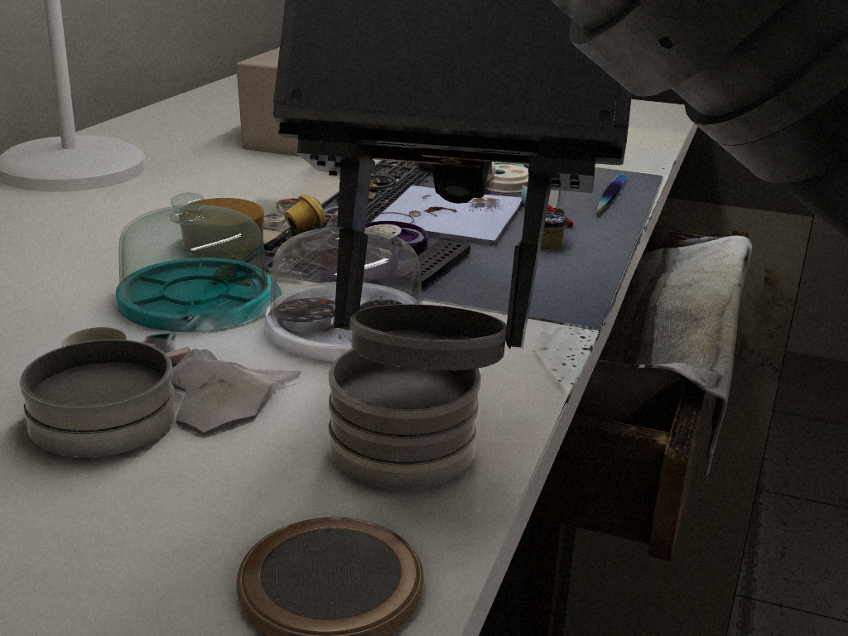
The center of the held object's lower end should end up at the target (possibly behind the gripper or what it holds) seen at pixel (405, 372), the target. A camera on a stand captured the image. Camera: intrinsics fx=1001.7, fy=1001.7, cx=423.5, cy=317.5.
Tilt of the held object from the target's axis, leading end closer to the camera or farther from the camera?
Closer

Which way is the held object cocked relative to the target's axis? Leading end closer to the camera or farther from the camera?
Closer

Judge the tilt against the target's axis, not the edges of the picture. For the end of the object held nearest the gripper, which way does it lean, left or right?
right

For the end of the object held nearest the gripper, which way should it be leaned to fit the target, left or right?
left

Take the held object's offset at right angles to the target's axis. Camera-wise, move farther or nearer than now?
Farther

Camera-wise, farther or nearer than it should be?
Nearer
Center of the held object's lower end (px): x=427, y=349
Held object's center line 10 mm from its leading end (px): x=429, y=327
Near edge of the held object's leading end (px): x=428, y=370
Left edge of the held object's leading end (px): x=351, y=345
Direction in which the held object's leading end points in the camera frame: [-0.06, 0.97, 0.22]
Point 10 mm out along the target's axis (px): x=405, y=352
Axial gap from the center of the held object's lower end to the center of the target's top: 16.5 mm
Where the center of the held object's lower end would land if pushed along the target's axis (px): x=426, y=383
